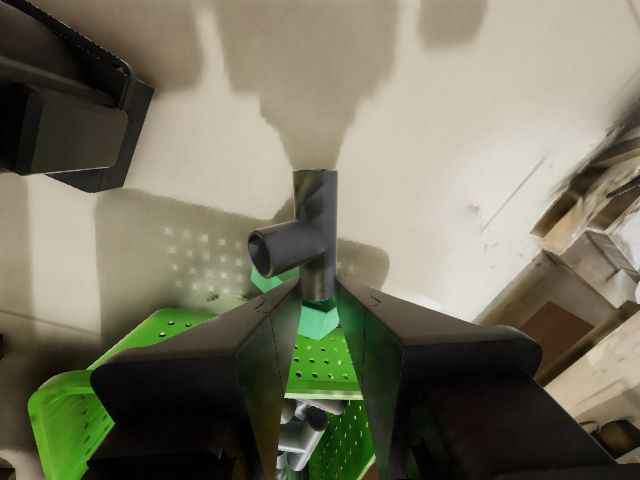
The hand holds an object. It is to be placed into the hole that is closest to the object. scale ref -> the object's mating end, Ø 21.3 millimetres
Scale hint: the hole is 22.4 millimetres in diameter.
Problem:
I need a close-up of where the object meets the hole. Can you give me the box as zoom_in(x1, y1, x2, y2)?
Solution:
zoom_in(200, 120, 430, 350)
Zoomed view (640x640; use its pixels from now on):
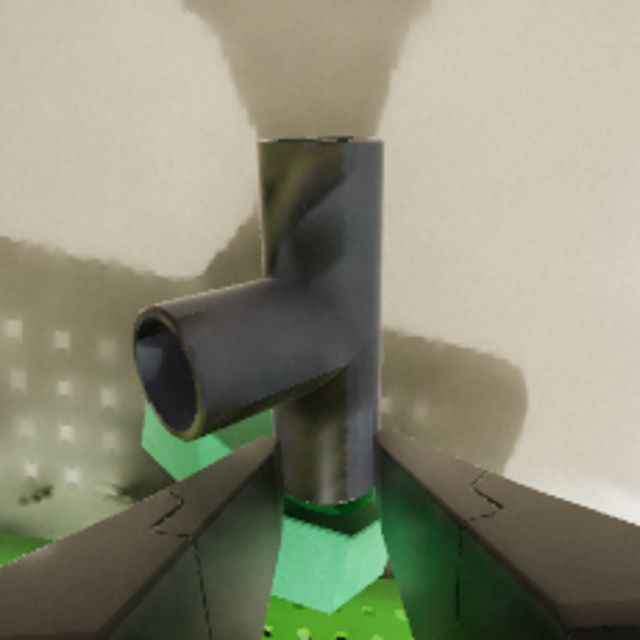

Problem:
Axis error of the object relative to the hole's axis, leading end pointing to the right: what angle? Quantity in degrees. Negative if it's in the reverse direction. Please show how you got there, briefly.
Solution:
Leading end at (327, 473)
50 mm back along its center line: (322, 229)
If it were straight, that would be at (389, 237)
The difference has a component of 66.7 px to the left
At about 5.7 px/mm, that's 66.7 / 5.7 = 11.7 mm
Its tail end leans asin(11.7 / 50) = 14° that way, so its leading end points to the right
So: +14

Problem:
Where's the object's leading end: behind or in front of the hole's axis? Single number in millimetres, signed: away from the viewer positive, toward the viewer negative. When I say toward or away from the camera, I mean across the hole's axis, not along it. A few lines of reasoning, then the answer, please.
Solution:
Leading end at (327, 473), hole at (323, 479)
Gap along the axis ≈ 4.7 mm
Pushed straight in, it lands at (322, 492)
Its miss has a component of 13.0 px toward the viewer
Scale that way ≈ 2.78 px/mm
Offset = 13.0 / 2.78 = 4.7 mm
So: -4.7

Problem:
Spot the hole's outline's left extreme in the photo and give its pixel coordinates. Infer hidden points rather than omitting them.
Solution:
(272, 465)

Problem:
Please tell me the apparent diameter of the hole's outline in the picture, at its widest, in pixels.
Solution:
105 px

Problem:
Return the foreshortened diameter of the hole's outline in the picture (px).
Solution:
60 px

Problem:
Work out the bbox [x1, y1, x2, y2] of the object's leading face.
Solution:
[275, 446, 379, 506]

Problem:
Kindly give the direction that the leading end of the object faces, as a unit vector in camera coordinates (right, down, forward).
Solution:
[0.02, 0.94, 0.35]

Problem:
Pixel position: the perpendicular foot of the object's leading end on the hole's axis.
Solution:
(328, 460)

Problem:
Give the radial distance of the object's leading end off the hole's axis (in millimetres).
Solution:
4.7 mm
